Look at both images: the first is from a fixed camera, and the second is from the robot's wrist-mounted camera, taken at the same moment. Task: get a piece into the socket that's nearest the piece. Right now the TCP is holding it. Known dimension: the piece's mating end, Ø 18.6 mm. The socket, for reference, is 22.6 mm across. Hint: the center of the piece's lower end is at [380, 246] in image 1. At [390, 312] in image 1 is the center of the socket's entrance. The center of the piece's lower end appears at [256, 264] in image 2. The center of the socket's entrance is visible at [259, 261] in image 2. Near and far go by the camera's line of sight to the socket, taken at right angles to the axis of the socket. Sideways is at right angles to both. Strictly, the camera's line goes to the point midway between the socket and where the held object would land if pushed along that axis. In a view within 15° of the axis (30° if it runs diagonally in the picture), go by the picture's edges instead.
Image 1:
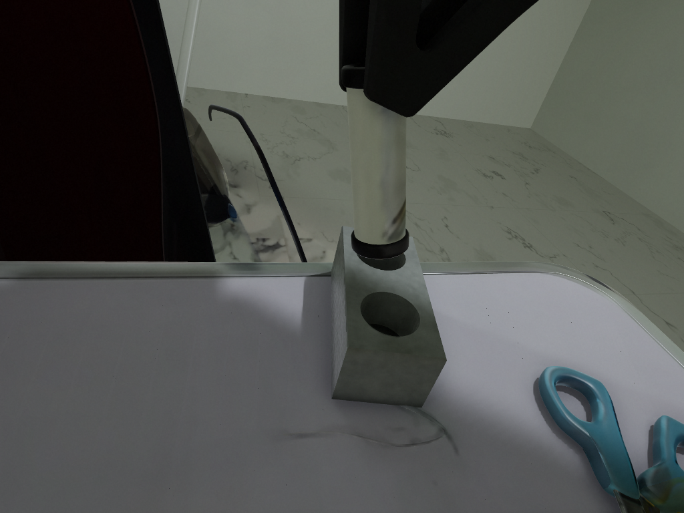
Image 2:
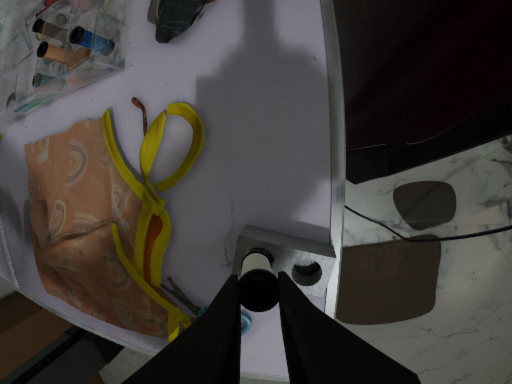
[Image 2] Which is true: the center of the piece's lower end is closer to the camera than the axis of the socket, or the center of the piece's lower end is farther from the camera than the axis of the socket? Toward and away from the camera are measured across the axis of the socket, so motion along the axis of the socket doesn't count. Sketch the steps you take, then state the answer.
Image 2: leading end at [256, 264], socket at [259, 261]
Image 1: leading end at [380, 246], socket at [390, 312]
Let g be the gap along the axis, d the offset away from image 2's camera, and s the offset to the right in image 2
s ≈ -1.0 mm
In image 2 it looks 2.5 mm out along the axis: 0.44 g + 0.9 d + 0.01 s = 2.5
In image 1 it looks 19.0 mm out along the axis: 0.75 g + 0.11 d + 0.65 s = 19.0
Solving: g = 27.8 mm, d = -10.8 mm
Answer: Closer
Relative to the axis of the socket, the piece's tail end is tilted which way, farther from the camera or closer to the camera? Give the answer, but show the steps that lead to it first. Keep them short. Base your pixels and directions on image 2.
Leading end at [256, 264]
50 mm back along its center line: [255, 289]
If it were straight, that would be at [233, 309]
The difference has a component of 25.0 px closer to the camera
At about 1.83 px/mm, that's 25.0 / 1.83 = 13.7 mm
Its tail end leans asin(13.7 / 50) = 16° that way, so its leading end points farther from the camera
Answer: Closer
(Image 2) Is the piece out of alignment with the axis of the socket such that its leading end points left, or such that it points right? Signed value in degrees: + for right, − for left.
-5
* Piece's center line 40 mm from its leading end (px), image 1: [377, 119]
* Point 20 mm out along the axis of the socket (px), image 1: [406, 271]
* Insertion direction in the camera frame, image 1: [-0.20, 0.78, 0.59]
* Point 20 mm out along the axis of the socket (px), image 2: [253, 273]
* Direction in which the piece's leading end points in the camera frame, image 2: [0.01, 0.07, 1.00]
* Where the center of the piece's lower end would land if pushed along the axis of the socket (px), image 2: [263, 248]
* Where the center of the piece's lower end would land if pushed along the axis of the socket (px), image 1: [361, 306]
